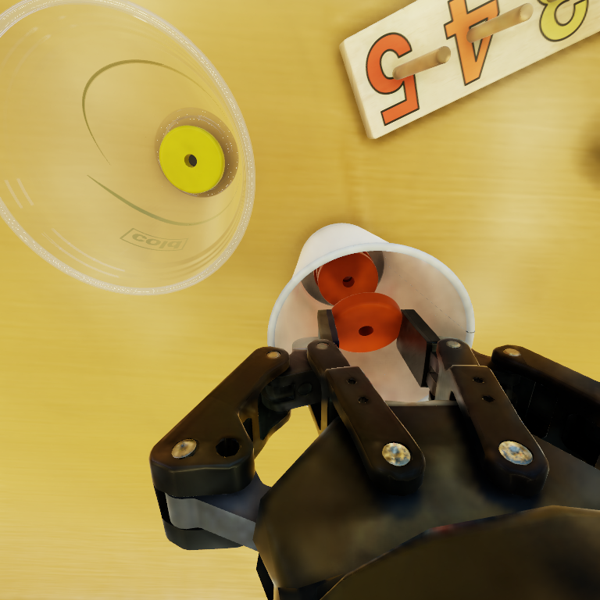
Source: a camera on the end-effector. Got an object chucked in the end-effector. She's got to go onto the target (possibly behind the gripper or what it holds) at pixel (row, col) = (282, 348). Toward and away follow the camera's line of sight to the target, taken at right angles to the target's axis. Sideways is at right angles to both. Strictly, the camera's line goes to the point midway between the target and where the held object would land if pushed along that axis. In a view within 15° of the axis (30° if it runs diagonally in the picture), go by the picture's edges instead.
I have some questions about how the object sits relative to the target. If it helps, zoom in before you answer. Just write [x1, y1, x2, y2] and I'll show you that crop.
[250, 240, 420, 410]
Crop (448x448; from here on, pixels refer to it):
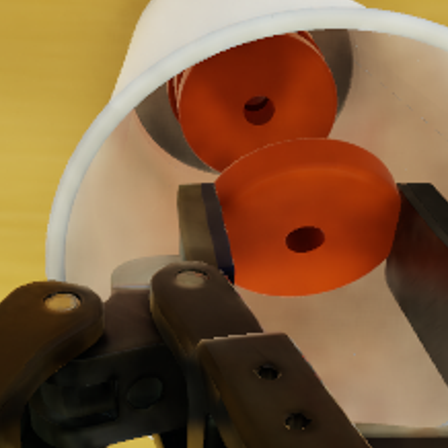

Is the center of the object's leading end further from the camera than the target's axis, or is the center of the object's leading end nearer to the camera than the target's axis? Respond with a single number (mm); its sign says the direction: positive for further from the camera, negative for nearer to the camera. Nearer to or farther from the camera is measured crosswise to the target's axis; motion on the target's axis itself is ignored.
+3.7

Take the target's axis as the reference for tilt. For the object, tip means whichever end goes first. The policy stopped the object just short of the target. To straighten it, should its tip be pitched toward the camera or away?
Its tip should be pitched away from the camera.

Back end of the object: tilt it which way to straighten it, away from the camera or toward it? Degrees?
Toward the camera, 19°

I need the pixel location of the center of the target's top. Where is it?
[259, 110]

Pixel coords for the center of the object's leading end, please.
[296, 204]

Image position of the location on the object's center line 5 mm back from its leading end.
[301, 223]

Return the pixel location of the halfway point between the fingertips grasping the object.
[299, 225]

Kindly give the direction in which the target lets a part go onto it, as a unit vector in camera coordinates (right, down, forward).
[-0.01, -0.42, 0.91]

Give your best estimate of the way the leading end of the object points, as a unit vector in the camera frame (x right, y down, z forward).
[-0.04, -0.70, 0.72]

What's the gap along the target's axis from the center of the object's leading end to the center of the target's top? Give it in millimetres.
41.4 mm

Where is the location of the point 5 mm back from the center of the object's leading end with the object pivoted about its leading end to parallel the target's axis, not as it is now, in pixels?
[301, 216]

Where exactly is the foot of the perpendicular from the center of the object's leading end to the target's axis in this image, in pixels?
[290, 188]

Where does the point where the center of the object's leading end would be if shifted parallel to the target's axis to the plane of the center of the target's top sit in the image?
[264, 124]
